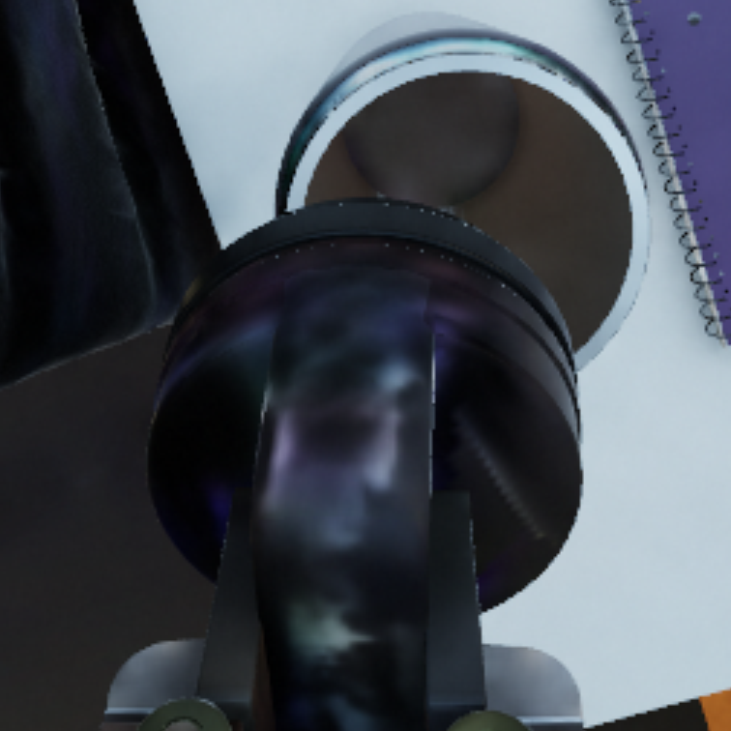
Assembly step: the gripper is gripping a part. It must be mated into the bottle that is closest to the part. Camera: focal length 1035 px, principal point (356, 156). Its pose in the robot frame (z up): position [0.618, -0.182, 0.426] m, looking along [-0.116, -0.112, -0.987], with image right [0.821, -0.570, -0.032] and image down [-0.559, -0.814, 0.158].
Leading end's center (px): (371, 347)
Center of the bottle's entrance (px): (465, 236)
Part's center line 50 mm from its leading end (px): (357, 552)
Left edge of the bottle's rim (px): (300, 252)
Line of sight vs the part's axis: 39 degrees
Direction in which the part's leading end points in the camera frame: [0.06, -0.48, 0.88]
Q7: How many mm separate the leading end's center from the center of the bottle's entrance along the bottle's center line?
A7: Hard to tell from nearly end-on: about 3 to 26 mm. A look from the side would settle it.
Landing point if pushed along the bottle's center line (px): (372, 320)
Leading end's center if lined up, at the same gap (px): (472, 256)
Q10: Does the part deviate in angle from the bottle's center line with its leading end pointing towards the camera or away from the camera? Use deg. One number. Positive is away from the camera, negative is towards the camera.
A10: -19
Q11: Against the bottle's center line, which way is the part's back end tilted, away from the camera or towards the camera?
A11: Away
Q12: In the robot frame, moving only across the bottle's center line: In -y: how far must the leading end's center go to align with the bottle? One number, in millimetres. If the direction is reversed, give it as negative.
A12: -4.2
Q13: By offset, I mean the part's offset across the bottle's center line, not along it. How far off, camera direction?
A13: 16.5 mm too far from the camera.
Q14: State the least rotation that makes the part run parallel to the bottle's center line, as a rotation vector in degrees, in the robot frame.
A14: [-15, 12, 0]
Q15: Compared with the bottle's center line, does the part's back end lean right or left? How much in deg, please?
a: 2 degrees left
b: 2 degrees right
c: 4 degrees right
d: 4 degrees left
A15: d
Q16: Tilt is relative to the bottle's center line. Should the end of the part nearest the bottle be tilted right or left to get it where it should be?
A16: left
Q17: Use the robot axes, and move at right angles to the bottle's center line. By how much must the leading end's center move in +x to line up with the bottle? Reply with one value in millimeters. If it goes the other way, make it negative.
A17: +26.8
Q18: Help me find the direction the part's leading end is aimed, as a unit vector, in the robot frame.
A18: [0.21, 0.26, -0.94]
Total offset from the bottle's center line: 27.1 mm
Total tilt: 20 degrees
